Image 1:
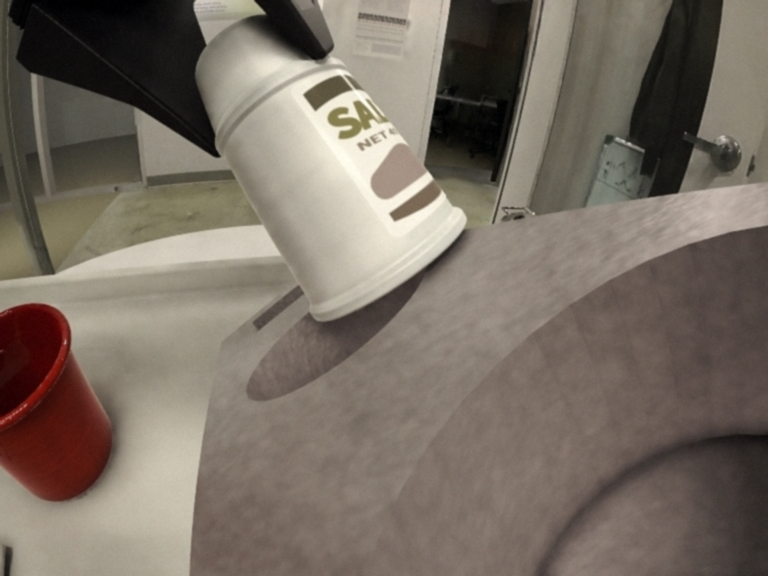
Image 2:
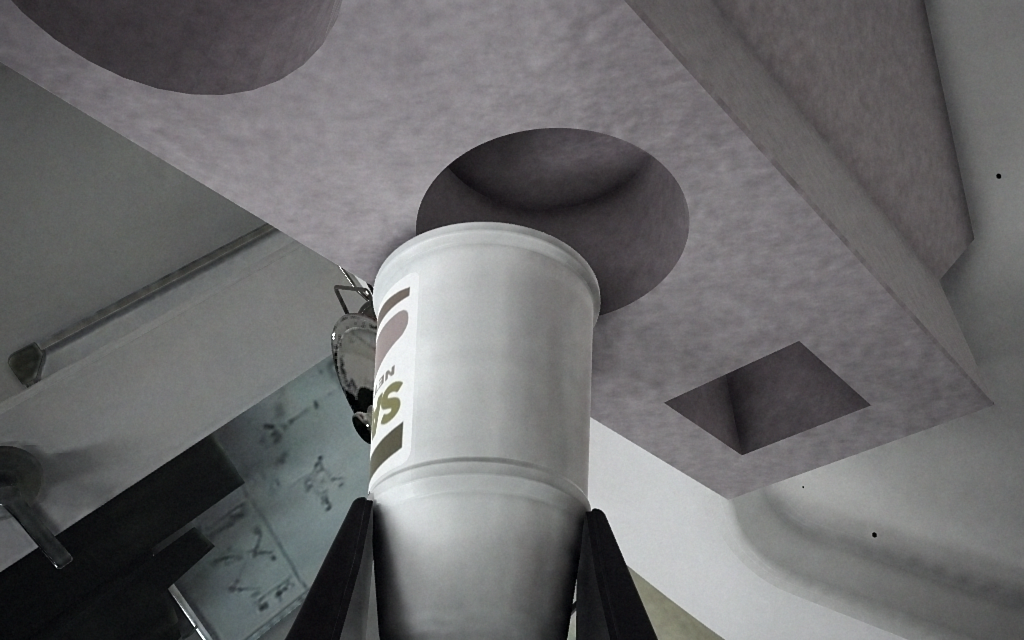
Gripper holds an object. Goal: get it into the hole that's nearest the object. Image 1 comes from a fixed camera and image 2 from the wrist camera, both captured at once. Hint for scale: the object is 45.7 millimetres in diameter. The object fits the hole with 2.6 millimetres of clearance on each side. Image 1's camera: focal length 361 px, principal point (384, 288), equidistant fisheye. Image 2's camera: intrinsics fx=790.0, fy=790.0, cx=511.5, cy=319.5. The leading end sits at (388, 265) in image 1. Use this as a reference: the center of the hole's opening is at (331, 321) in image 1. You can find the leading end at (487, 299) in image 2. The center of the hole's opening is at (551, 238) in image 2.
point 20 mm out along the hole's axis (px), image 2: (555, 321)
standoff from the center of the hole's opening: 0.8 mm
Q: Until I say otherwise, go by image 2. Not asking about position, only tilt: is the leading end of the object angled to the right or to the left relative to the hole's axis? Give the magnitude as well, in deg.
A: 0°
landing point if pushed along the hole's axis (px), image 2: (487, 296)
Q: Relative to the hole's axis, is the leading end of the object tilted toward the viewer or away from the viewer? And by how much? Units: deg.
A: toward, 1°
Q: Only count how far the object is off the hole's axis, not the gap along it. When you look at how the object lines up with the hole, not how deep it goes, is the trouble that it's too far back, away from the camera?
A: Yes
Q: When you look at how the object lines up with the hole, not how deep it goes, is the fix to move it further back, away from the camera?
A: No
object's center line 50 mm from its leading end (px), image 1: (277, 103)
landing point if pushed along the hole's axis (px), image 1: (390, 267)
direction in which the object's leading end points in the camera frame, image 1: [0.55, 0.80, 0.24]
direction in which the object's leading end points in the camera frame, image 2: [0.00, -0.79, 0.61]
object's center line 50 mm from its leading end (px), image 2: (480, 534)
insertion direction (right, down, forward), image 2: [0.00, -0.78, 0.63]
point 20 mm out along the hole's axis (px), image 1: (278, 251)
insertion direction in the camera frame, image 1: [0.56, 0.79, 0.26]
